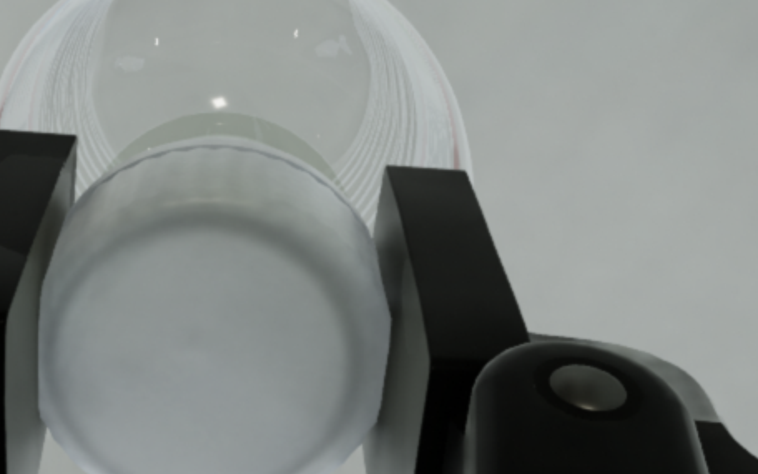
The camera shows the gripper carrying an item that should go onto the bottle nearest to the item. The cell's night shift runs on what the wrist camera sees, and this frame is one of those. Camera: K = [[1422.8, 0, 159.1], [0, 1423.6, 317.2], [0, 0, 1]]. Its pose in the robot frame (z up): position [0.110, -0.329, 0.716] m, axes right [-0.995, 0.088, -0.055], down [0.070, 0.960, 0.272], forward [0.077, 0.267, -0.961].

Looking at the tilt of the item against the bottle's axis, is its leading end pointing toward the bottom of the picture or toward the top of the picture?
Up
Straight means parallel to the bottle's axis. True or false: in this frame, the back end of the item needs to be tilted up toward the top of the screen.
True
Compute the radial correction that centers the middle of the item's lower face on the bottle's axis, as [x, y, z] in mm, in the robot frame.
[0.2, 3.1, 0.0]
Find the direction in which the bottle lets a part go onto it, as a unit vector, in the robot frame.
[0.00, 0.00, -1.00]
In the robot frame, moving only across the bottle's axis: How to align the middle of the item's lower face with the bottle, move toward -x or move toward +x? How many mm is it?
+x, 0.2 mm
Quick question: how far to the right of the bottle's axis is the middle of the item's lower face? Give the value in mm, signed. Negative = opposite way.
-0.1
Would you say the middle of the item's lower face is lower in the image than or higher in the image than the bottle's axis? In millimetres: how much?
Higher, 3.1 mm
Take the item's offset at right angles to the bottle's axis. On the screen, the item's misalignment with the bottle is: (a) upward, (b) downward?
(a) upward
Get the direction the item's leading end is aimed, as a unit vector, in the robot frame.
[0.00, -0.10, -1.00]
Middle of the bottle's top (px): [218, 252]
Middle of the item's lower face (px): [212, 297]
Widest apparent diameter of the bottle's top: 279 px
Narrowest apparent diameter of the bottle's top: 271 px
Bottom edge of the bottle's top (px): [216, 385]
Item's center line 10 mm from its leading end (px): [210, 341]
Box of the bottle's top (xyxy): [80, 112, 358, 385]
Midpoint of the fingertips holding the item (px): [218, 250]
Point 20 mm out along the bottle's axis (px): [214, 301]
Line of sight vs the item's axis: 20 deg
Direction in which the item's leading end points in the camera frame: [0.05, -0.36, 0.93]
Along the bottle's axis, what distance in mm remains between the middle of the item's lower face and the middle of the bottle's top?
Can't tell exactly from nearly end-on: about 20 to 36 mm. A look from the side would settle it.
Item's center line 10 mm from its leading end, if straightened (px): [209, 330]
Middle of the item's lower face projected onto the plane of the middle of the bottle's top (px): [217, 223]
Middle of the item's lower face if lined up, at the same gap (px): [212, 332]
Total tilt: 5 deg
